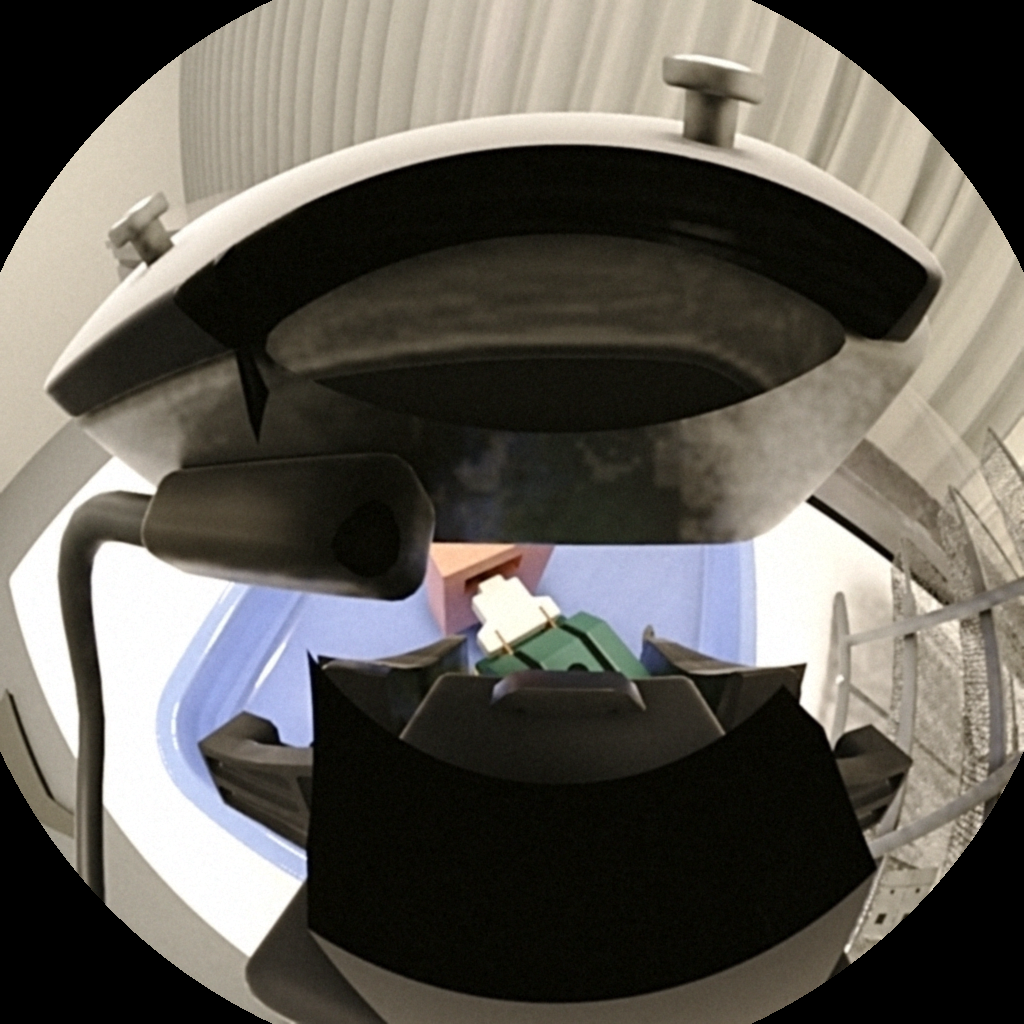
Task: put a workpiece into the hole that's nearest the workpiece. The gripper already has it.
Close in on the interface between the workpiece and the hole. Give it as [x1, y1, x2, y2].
[380, 510, 570, 700]
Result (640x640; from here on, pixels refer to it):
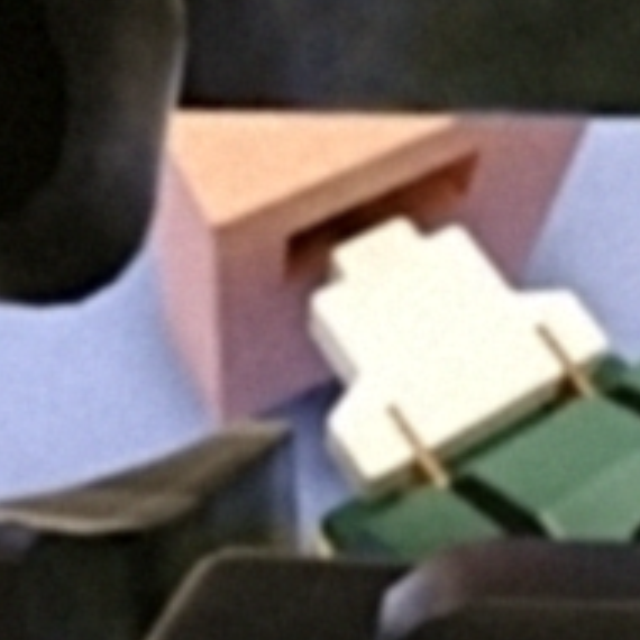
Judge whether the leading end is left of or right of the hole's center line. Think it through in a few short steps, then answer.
Leading end at [365, 250], hole at [381, 217]
Gap along the axis ≈ 2.5 mm
Pushed straight in, it lands at [354, 233]
Its miss has a component of 30.6 px left
Scale that way ≈ 8.44 px/mm
Offset = 30.6 / 8.44 = 3.6 mm
Answer: Left
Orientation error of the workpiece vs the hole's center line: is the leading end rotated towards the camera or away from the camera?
Away
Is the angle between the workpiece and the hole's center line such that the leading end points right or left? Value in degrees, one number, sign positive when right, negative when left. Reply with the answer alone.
-3
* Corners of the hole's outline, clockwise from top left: [286, 234], [482, 146], [464, 202], [282, 286]
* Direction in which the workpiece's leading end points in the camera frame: [-0.55, -0.66, 0.51]
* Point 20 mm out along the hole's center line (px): [468, 356]
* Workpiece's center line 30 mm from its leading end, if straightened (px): [499, 465]
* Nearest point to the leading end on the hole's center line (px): [391, 234]
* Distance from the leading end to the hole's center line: 3.6 mm
